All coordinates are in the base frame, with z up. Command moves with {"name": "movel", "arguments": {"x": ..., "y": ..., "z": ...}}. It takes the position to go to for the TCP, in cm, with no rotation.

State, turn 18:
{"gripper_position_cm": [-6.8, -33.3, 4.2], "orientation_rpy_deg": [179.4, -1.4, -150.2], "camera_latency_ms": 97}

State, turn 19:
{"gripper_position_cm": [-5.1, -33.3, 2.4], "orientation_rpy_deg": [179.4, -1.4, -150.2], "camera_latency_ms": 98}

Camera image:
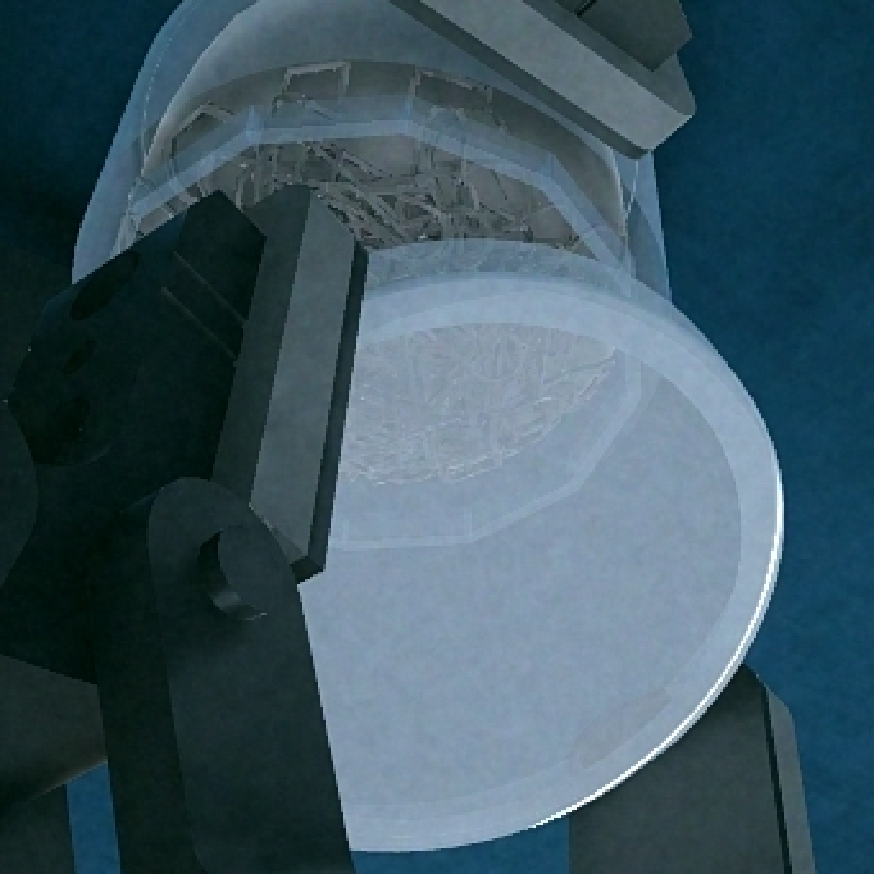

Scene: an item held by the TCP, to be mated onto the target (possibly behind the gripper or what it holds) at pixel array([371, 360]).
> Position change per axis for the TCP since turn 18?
[1.7, 0.0, -1.8]
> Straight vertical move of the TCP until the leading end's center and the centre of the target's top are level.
{"name": "movel", "arguments": {"x": -5.1, "y": -33.3, "z": 0.3}}
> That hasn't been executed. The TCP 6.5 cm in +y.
{"name": "movel", "arguments": {"x": -5.1, "y": -26.8, "z": 2.4}}
